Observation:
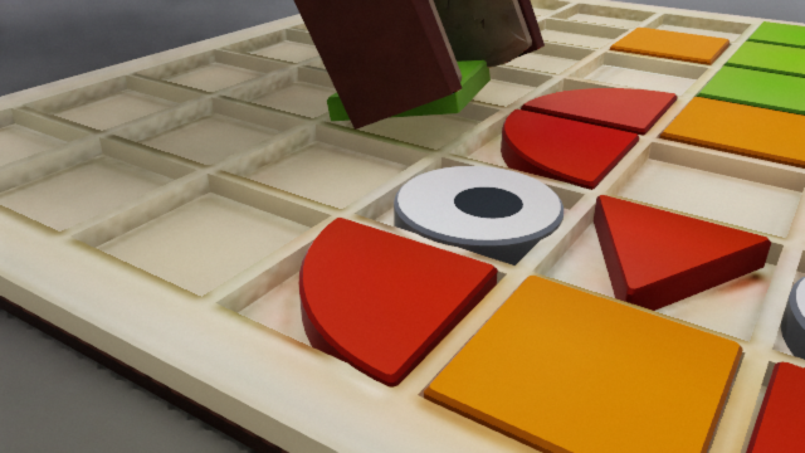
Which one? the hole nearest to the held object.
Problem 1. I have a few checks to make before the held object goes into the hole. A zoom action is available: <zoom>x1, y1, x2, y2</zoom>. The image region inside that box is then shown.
<zoom>250, 0, 560, 310</zoom>
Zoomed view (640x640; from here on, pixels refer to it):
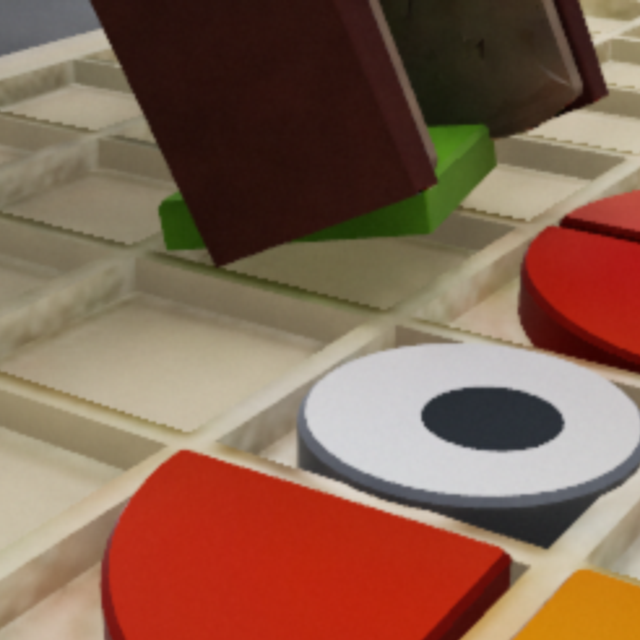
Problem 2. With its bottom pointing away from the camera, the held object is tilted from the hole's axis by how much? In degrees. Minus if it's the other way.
-6
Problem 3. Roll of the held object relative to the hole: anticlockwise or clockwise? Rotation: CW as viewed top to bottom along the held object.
anticlockwise
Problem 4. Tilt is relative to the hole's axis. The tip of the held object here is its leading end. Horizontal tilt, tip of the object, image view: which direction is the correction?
Left
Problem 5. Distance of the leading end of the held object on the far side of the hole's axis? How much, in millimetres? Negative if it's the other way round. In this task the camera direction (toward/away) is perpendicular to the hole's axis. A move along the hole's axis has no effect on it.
-0.4
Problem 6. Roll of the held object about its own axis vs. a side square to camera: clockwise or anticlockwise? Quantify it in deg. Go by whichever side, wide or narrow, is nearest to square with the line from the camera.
21 degrees clockwise
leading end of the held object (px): (338, 205)
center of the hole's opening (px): (338, 238)
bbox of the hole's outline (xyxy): [148, 180, 519, 310]
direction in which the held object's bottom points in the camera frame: [0.15, 0.91, 0.38]
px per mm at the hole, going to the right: 10.1
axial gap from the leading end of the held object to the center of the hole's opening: 3.5 mm
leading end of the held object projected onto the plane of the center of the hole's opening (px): (337, 239)
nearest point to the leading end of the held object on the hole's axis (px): (338, 204)
